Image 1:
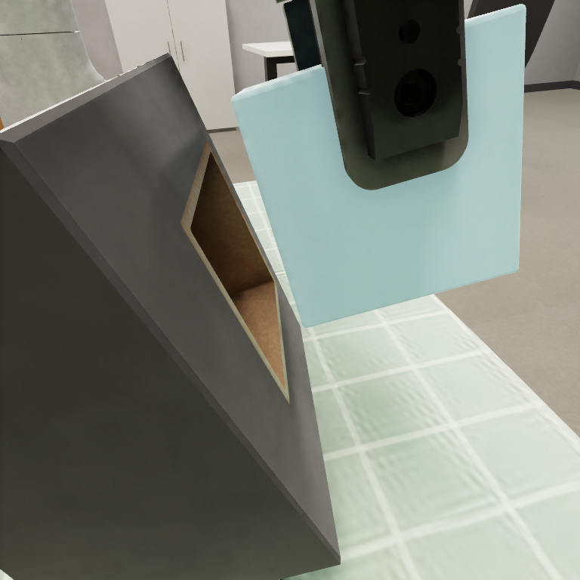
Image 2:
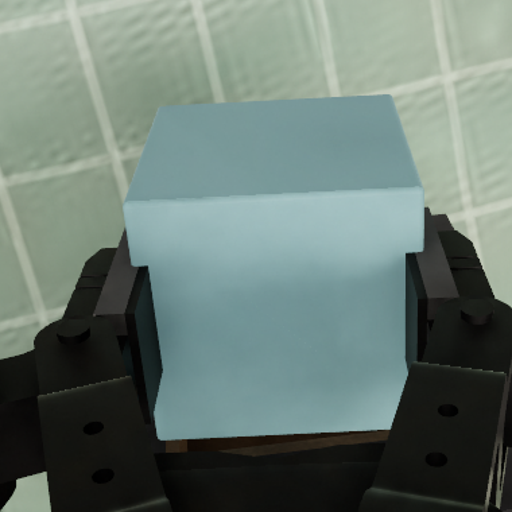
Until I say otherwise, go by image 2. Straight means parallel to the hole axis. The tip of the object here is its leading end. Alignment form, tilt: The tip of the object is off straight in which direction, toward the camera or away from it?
The tip is off straight by 5° toward the camera.
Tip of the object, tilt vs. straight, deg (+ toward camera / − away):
5°
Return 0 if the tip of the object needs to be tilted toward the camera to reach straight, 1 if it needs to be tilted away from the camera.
1
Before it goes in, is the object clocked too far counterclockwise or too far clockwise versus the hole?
clockwise
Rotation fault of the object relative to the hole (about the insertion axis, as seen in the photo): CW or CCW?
CW
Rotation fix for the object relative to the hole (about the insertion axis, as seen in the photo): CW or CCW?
CCW
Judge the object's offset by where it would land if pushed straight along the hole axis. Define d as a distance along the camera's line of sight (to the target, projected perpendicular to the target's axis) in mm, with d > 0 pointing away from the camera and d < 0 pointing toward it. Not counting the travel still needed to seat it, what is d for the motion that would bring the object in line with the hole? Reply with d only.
15.6
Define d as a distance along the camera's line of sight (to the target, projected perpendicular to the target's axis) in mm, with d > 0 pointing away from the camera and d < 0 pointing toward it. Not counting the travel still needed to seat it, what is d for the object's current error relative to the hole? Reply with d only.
-15.6
